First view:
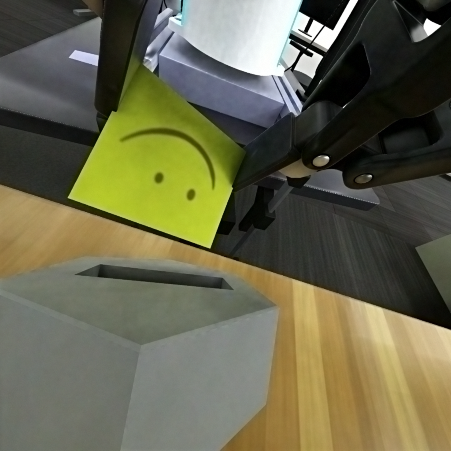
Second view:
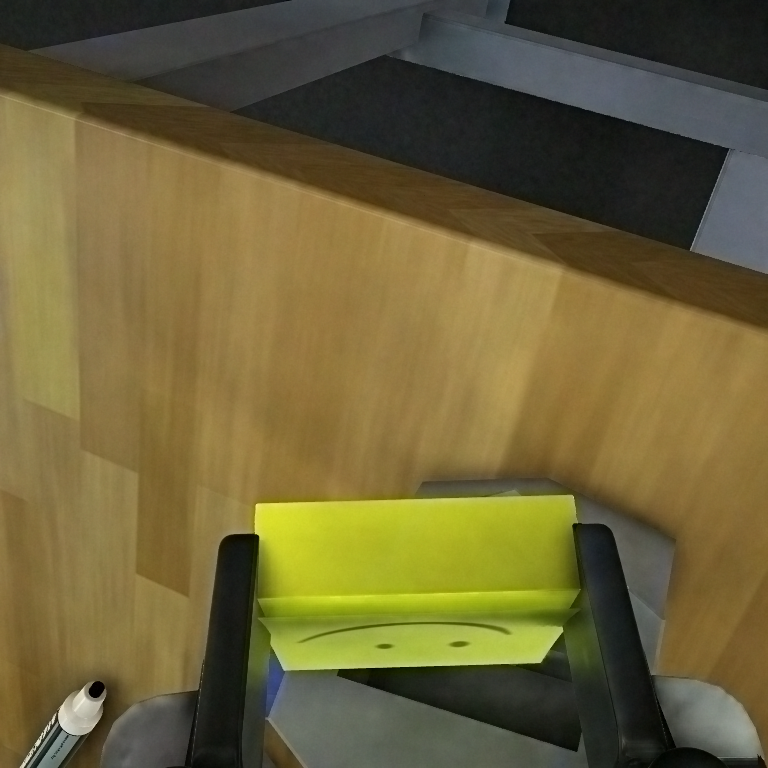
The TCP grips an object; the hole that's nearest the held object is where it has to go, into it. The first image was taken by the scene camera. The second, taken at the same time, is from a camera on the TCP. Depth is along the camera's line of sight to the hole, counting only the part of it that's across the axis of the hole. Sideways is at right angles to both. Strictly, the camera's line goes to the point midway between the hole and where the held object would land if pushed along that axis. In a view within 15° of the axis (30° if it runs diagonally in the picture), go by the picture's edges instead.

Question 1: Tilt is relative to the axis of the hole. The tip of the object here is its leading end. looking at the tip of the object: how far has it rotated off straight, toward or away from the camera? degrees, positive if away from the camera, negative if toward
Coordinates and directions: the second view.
+6°

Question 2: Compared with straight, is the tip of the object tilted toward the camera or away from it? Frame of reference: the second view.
The tip is tilted 6° away from the camera.

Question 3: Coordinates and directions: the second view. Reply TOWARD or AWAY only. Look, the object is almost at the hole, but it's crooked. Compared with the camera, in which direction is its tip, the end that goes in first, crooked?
AWAY

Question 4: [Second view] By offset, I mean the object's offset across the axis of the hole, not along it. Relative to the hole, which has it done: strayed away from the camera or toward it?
away

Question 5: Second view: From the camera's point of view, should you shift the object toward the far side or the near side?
The near side

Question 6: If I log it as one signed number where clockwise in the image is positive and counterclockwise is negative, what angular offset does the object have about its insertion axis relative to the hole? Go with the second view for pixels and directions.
-20°

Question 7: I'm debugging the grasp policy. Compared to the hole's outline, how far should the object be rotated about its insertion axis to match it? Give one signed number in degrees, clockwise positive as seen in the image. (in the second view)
20°

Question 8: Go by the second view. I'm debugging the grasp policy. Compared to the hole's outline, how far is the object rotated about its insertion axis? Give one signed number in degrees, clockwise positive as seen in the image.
-20°

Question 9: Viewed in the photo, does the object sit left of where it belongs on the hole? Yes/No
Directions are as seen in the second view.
Yes

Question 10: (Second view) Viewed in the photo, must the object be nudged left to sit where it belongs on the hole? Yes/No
No

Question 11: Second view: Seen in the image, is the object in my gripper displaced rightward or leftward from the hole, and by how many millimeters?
Leftward, 5.7 mm

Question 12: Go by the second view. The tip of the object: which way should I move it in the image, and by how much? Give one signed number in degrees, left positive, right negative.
-9°

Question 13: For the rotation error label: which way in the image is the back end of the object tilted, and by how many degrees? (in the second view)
Right, 9°
